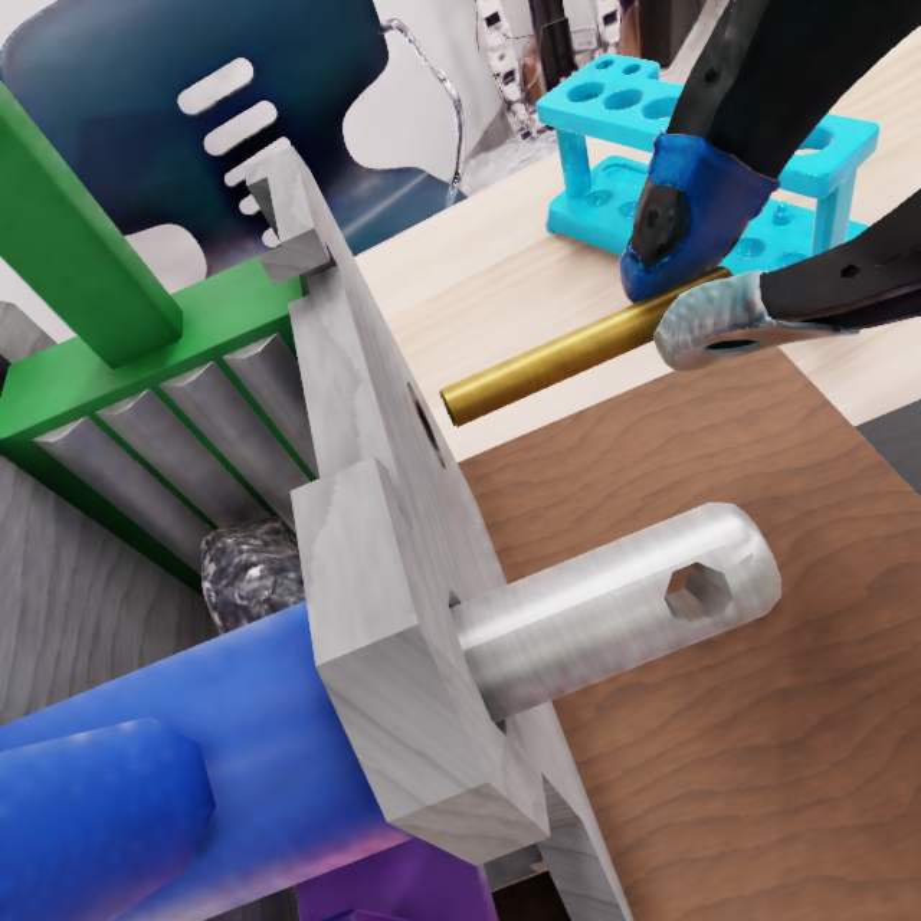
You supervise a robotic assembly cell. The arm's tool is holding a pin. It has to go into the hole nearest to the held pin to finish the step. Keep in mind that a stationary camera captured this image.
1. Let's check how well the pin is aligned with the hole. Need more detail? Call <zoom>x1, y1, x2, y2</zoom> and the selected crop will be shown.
<zoom>390, 300, 620, 530</zoom>
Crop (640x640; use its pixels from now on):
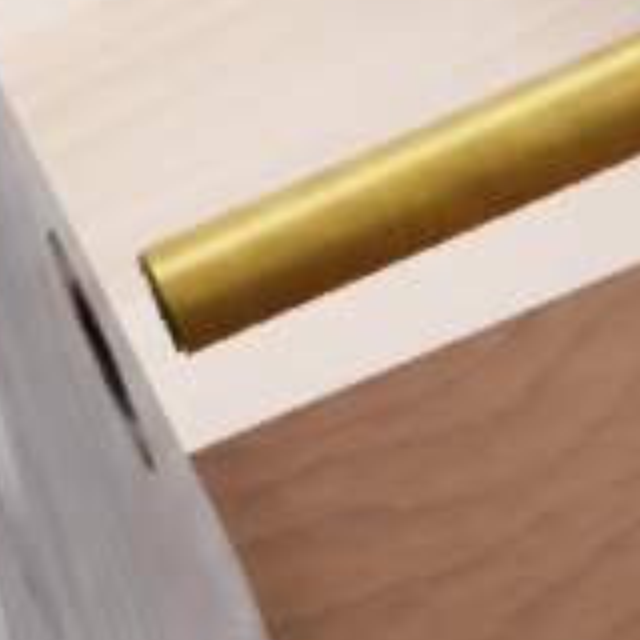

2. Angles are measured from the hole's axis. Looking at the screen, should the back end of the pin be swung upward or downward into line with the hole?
downward

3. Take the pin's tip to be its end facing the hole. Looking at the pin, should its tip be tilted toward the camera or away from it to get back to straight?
away

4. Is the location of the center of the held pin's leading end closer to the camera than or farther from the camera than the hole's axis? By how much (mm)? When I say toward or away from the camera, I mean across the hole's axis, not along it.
Unclear from this view: probably between 5 mm closer and 9 mm farther. I'd look again from closer, or from another side.
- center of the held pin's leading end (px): (156, 306)
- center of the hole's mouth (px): (99, 351)
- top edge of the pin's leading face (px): (132, 252)
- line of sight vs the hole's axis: 85 deg
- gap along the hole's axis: 5 mm
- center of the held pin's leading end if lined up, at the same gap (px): (163, 325)
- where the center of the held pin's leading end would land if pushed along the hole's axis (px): (92, 332)
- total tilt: 5 deg
